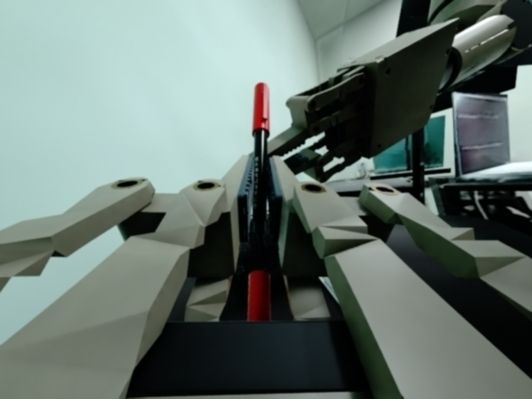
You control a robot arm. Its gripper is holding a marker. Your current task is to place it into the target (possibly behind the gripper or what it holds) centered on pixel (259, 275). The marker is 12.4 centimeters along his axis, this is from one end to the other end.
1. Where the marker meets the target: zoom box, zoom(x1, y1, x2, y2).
zoom(190, 180, 330, 320)
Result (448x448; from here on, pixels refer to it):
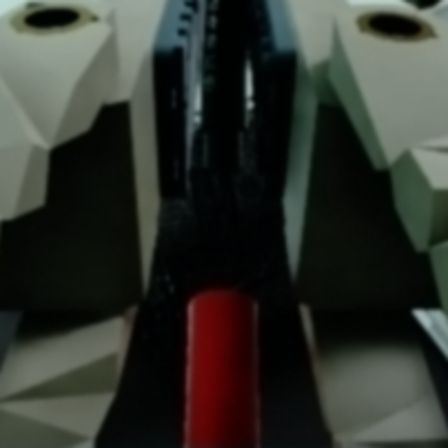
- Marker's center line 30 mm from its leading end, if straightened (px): (223, 78)
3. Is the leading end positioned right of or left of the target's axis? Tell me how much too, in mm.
Left, 0.3 mm
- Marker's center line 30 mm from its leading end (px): (224, 37)
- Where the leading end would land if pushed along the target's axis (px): (220, 312)
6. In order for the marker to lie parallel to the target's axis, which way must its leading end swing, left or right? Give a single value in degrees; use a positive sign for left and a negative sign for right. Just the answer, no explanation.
-0.3
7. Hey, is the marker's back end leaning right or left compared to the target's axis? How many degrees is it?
Right, 0.3°
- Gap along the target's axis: 19.9 mm
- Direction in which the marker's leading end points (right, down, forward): [0.00, 0.93, -0.36]
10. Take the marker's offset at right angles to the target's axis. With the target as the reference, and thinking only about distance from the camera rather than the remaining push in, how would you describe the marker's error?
Further from the camera than the target
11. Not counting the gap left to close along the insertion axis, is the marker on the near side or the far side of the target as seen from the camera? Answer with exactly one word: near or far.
far
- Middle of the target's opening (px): (223, 304)
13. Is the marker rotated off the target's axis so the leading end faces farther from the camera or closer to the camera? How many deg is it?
Farther, 28.0°
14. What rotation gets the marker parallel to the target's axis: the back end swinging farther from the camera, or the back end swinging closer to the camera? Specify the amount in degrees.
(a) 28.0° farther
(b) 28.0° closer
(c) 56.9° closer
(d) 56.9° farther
a
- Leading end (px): (222, 195)
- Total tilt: 28.0°
